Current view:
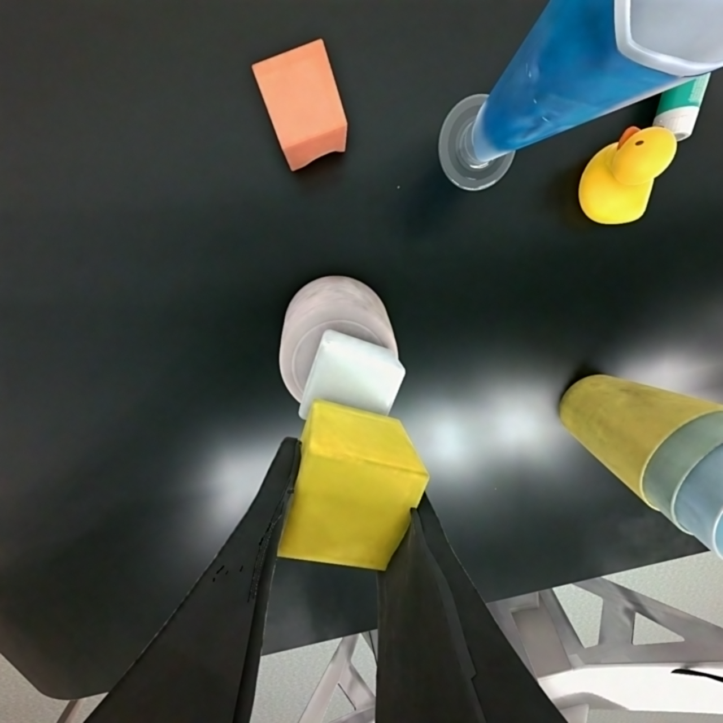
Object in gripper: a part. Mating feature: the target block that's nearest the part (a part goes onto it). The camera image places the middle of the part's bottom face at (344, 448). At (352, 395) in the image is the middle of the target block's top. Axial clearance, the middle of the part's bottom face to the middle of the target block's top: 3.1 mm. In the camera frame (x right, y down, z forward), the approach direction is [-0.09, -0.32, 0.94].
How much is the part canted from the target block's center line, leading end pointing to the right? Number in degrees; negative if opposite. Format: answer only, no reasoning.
-2

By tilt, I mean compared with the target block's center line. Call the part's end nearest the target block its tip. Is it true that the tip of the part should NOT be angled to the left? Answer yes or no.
yes

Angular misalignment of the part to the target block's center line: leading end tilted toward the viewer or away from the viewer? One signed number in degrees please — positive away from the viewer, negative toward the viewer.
3

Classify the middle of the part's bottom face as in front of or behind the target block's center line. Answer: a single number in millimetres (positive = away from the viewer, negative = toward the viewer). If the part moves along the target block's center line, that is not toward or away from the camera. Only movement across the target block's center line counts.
20.4

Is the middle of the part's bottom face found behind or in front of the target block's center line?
Behind

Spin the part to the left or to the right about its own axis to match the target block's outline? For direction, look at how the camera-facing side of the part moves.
Right

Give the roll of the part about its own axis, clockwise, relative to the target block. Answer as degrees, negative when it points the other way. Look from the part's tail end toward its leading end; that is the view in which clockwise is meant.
-2
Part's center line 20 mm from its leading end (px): (348, 483)
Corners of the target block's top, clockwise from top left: (323, 343), (407, 371), (377, 441), (298, 420)
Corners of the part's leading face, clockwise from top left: (313, 397), (399, 419), (370, 493), (288, 477)
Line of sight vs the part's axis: 33°
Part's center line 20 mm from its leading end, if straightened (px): (346, 485)
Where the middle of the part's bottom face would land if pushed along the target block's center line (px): (343, 443)
